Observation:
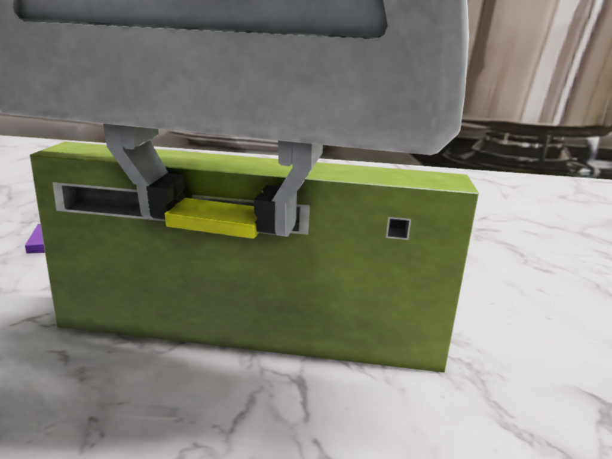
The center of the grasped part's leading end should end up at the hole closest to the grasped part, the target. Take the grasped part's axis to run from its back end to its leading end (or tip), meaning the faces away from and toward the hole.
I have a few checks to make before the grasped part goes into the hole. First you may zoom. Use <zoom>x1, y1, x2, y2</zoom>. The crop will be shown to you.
<zoom>120, 70, 390, 340</zoom>
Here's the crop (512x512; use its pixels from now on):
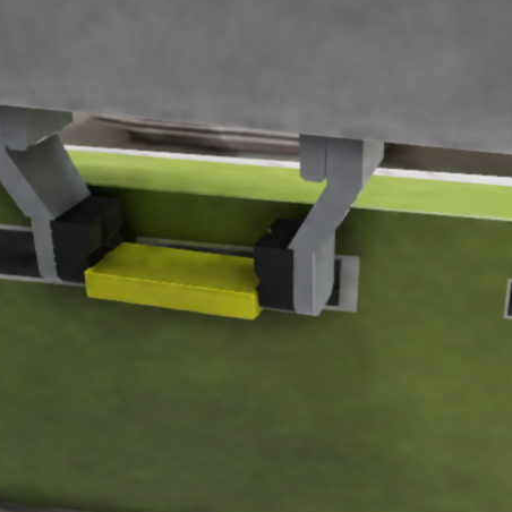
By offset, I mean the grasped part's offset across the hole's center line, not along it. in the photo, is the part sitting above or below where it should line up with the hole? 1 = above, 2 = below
1
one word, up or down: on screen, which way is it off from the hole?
up
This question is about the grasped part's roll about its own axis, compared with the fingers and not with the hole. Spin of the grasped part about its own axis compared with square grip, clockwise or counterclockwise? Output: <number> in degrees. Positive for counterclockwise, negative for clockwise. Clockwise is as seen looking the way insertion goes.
0.1
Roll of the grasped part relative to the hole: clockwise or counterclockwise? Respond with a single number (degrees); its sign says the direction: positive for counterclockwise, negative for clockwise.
0.9
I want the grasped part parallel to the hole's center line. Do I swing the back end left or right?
right
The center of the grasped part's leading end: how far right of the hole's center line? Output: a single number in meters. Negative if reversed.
-0.0104
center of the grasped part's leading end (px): (199, 263)
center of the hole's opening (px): (246, 274)
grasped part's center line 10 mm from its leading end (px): (183, 279)
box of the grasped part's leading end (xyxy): [120, 241, 281, 286]
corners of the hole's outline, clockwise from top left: (153, 242), (341, 259), (338, 306), (154, 288)
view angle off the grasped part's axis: 33.1 degrees
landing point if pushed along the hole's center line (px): (205, 255)
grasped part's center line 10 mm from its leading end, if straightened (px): (188, 277)
